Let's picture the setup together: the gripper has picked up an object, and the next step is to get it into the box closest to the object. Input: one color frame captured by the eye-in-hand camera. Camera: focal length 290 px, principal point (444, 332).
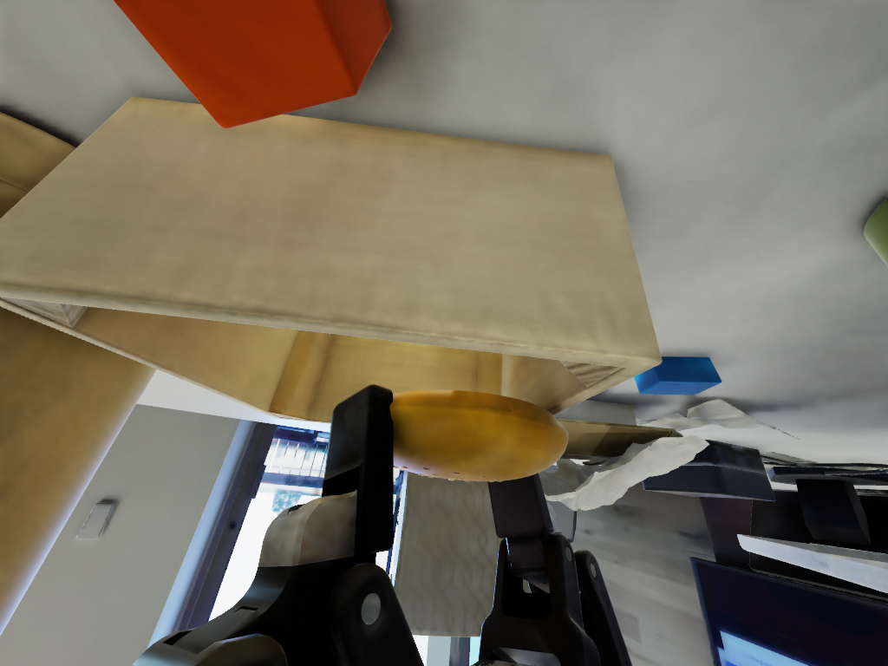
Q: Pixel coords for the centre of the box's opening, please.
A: (369, 404)
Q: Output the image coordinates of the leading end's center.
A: (459, 416)
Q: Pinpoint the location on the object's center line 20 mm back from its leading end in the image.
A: (455, 477)
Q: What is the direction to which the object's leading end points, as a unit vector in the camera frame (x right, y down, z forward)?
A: [0.08, -0.89, 0.46]
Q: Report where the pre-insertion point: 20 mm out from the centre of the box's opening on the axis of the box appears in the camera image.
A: (358, 461)
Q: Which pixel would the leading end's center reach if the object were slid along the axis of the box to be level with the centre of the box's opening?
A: (459, 411)
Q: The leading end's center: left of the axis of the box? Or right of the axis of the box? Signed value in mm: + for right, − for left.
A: 34
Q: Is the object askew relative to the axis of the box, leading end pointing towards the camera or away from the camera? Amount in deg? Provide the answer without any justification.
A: 0°
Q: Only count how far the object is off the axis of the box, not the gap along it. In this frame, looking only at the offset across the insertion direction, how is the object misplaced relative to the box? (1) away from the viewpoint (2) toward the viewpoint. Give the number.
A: 2
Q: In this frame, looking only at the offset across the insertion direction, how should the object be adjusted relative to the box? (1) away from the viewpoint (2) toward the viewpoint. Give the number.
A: 1
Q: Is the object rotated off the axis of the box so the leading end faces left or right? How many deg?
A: left, 1°
